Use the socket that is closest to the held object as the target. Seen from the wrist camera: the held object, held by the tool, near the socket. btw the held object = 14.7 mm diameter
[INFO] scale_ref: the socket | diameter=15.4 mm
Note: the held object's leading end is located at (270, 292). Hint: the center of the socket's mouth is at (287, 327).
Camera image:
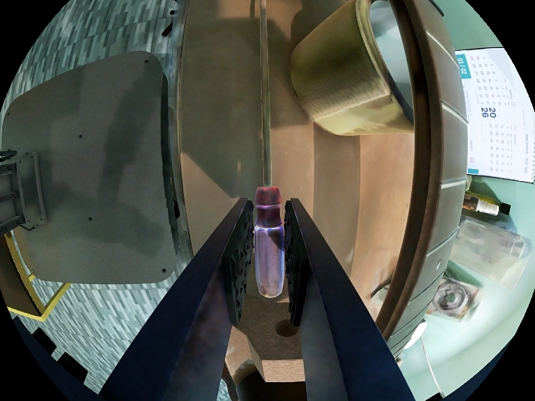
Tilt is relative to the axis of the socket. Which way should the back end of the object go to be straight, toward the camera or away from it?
Toward the camera, by 7°.

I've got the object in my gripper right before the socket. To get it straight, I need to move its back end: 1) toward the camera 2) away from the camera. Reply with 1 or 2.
1

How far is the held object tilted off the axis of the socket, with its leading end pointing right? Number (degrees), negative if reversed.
-1
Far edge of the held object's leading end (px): (270, 286)
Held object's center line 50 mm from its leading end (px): (268, 201)
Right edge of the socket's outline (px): (298, 327)
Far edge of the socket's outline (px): (286, 319)
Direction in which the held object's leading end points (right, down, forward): [0.03, 0.99, 0.14]
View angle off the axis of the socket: 38°
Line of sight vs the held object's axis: 55°
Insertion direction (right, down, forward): [0.05, 0.97, 0.25]
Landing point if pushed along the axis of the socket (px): (272, 329)
